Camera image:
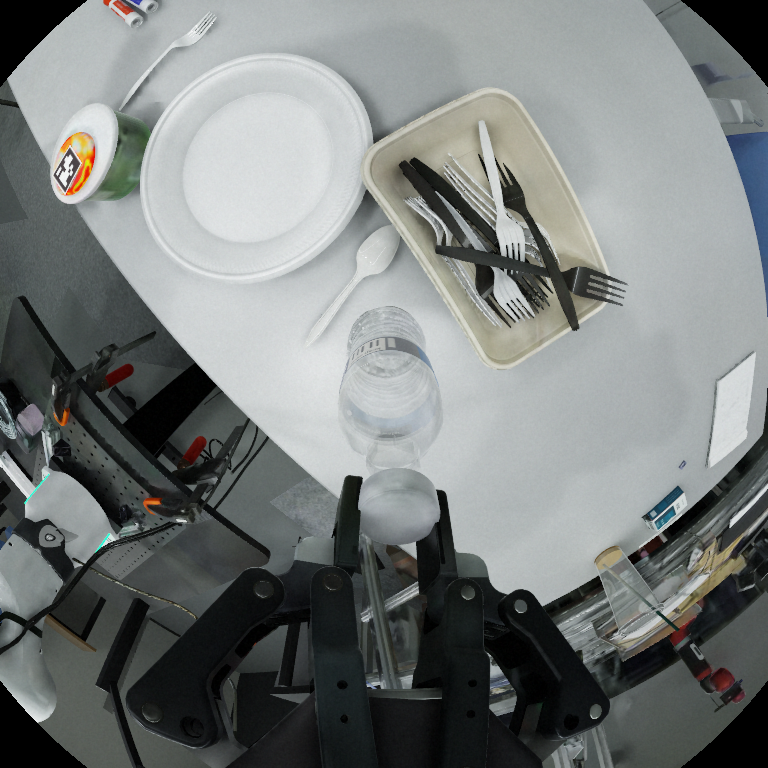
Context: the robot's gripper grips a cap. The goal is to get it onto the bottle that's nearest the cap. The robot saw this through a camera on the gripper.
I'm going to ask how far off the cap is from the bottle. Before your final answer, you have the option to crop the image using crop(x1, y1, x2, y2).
crop(310, 400, 460, 550)
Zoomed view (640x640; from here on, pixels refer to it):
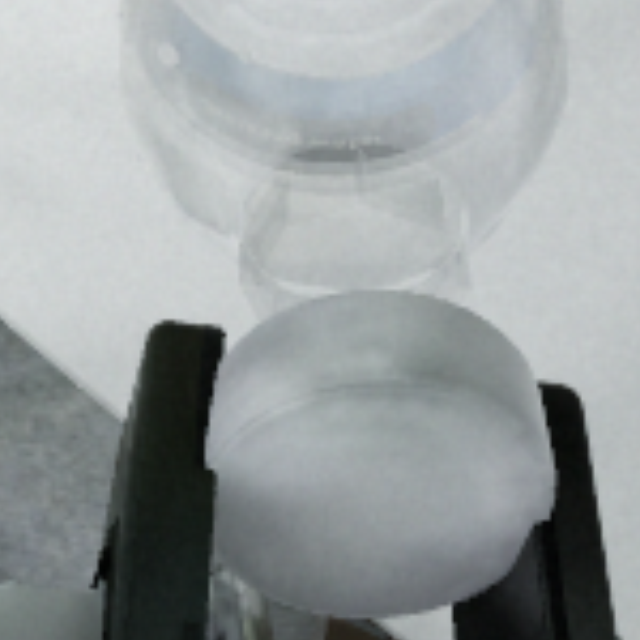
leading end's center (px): (370, 414)
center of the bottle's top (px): (358, 287)
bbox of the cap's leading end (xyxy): [201, 283, 538, 526]
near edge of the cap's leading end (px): (363, 283)
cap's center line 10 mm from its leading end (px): (375, 496)
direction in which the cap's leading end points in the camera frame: [-0.01, -0.40, 0.91]
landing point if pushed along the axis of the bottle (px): (359, 240)
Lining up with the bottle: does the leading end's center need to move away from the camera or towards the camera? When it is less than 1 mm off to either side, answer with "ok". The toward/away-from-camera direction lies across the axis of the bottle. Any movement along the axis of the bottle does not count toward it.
away
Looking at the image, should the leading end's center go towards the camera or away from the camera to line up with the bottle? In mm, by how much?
6 mm away
